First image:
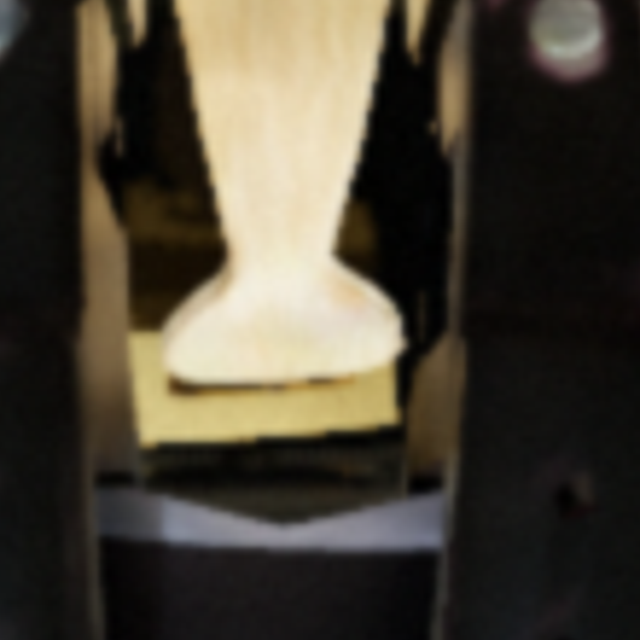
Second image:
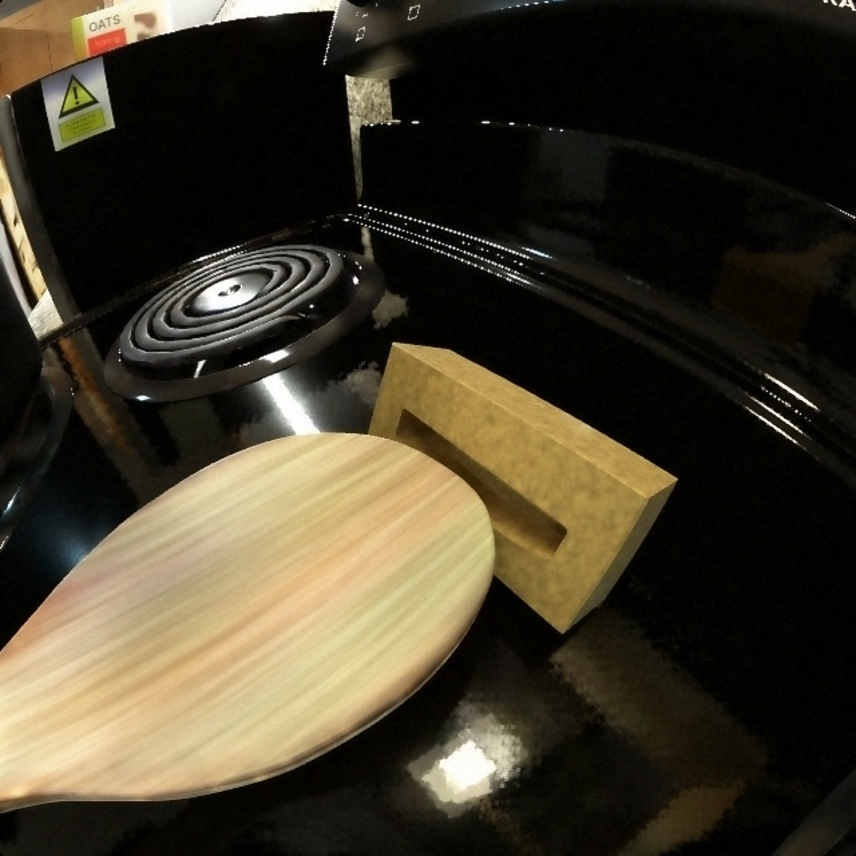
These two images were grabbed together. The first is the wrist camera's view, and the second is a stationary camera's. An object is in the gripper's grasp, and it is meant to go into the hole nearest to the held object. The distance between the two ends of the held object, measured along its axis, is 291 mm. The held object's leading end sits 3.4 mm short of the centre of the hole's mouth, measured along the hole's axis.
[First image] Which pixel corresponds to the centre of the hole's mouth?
(260, 374)
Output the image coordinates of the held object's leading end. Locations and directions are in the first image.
(282, 374)
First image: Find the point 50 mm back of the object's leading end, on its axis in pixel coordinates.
(281, 336)
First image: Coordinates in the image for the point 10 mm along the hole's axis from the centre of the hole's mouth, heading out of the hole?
(268, 376)
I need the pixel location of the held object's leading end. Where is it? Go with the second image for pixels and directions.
(438, 469)
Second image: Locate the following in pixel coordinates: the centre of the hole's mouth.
(465, 480)
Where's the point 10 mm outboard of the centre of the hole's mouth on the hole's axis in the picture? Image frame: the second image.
(431, 486)
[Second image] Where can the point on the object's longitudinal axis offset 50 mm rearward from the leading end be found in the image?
(237, 596)
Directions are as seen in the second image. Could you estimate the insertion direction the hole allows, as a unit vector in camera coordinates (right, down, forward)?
[0.73, -0.04, 0.68]
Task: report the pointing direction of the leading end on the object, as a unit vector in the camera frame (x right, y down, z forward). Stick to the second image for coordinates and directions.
[0.65, -0.36, 0.67]
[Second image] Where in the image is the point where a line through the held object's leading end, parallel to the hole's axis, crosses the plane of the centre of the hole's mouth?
(449, 467)
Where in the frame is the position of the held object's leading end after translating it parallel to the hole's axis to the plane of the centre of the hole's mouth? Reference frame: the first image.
(280, 373)
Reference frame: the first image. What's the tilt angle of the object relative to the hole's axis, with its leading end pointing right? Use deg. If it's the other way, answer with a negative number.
12
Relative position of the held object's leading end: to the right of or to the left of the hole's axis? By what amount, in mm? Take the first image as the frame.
Right, 5.4 mm
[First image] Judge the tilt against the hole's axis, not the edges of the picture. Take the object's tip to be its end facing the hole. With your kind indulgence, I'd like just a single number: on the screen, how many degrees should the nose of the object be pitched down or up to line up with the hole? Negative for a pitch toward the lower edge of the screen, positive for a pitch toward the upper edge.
+15°
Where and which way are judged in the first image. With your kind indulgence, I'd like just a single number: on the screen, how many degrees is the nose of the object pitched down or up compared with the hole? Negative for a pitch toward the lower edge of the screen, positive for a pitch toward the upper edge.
-15°
